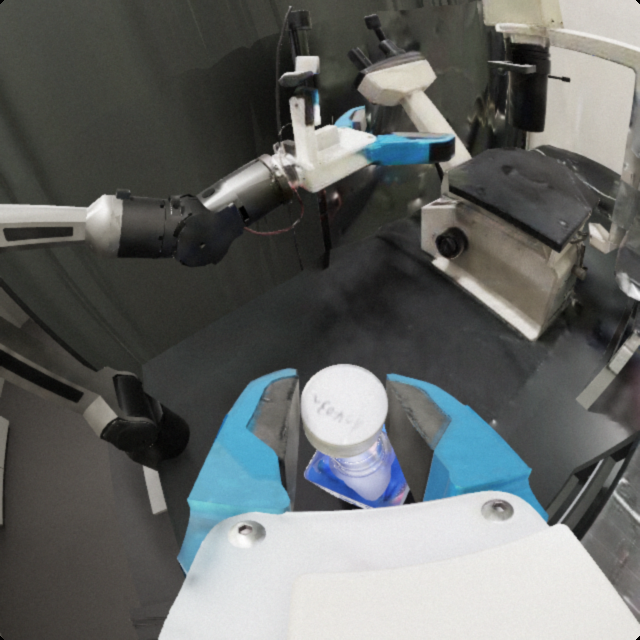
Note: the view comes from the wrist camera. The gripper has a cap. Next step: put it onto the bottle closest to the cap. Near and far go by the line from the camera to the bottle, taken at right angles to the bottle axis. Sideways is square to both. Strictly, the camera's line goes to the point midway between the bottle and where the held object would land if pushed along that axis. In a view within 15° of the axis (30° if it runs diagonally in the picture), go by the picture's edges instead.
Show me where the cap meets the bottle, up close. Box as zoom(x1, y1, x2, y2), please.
zoom(290, 340, 430, 480)
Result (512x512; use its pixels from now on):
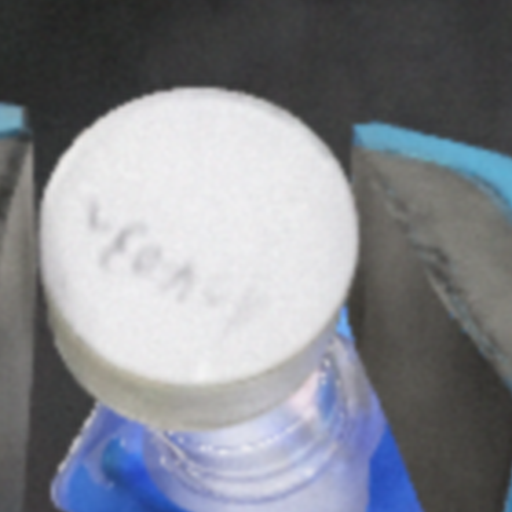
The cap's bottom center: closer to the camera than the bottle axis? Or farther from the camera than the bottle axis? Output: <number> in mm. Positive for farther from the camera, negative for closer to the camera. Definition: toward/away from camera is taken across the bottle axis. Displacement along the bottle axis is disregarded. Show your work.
Bottom at (194, 288), bottle at (228, 359)
Gap along the axis ≈ 33.4 mm
Pushed straight on, it lands at (228, 359)
Its miss has a component of 0.2 px farther from the camera
Scale that way ≈ 5.67 px/mm
Offset = 0.2 / 5.67 = 0.0 mm
Answer: 0.0
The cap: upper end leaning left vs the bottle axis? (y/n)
no
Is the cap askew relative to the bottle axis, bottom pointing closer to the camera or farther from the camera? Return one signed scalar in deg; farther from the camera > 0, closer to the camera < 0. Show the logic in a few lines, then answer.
Bottom at (194, 288)
20 mm back along its center line: (197, 239)
If it were straight, that would be at (166, 232)
The difference has a component of 19.1 px closer to the camera
At about 7.33 px/mm, that's 19.1 / 7.33 = 2.6 mm
Its upper end leans asin(2.6 / 20) = 7° that way, so its bottom points farther from the camera
Answer: 7
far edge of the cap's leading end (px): (137, 165)
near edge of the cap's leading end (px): (255, 420)
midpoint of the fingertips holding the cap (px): (193, 194)
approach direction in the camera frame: [0.23, 0.62, 0.75]
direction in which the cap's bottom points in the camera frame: [0.05, 0.59, 0.81]
